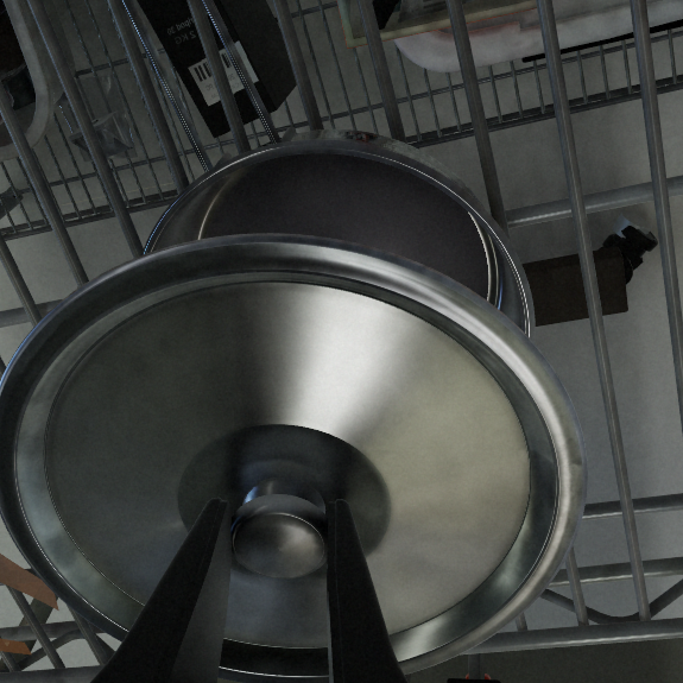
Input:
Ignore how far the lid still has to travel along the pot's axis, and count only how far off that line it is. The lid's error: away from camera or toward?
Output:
Toward the camera.
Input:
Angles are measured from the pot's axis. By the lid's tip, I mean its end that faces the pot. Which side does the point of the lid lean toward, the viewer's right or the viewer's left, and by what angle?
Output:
The viewer's left, 5.7°
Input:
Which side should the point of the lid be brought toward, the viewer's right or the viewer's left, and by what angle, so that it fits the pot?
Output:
The viewer's right, 5.7°
